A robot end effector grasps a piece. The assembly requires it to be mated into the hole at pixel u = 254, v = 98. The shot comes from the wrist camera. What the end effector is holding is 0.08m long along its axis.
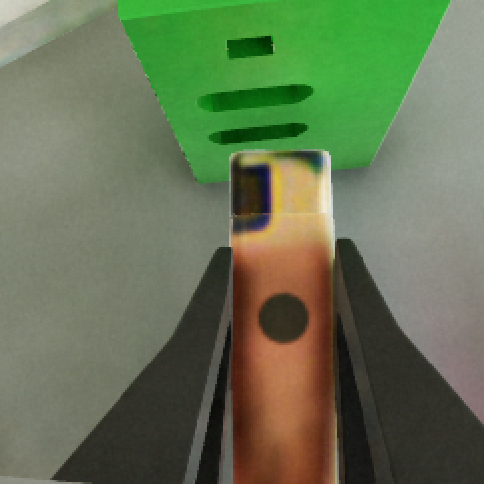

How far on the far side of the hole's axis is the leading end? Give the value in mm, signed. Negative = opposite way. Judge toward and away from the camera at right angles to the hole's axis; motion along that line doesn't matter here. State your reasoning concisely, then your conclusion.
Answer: Leading end at (279, 154), hole at (254, 98)
Gap along the axis ≈ 9.4 mm
Pushed straight in, it lands at (274, 114)
Its miss has a component of 18.7 px away from the camera
Scale that way ≈ 1.51 px/mm
Offset = 18.7 / 1.51 = 12.4 mm
=> 12.4
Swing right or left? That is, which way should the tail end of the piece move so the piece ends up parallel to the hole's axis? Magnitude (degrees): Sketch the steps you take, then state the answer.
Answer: Leading end at (279, 154)
50 mm back along its center line: (284, 380)
If it were straight, that would be at (303, 379)
The difference has a component of 19.5 px left
At about 4.63 px/mm, that's 19.5 / 4.63 = 4.2 mm
Its tail end leans asin(4.2 / 50) = 5° that way, so its leading end points right
=> right, 5 degrees
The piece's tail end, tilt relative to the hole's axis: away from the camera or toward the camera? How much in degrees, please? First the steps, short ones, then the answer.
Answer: If it were straight, the piece would be seen about 74° from end-on
It's seen about 76° from end-on
Its tail end leans 76 - 74 = 2° away from the camera, so its leading end points toward the camera
=> away, 2 degrees
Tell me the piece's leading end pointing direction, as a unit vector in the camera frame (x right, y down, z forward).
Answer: [-0.01, -0.99, 0.11]
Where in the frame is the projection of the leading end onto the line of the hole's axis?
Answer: (259, 140)
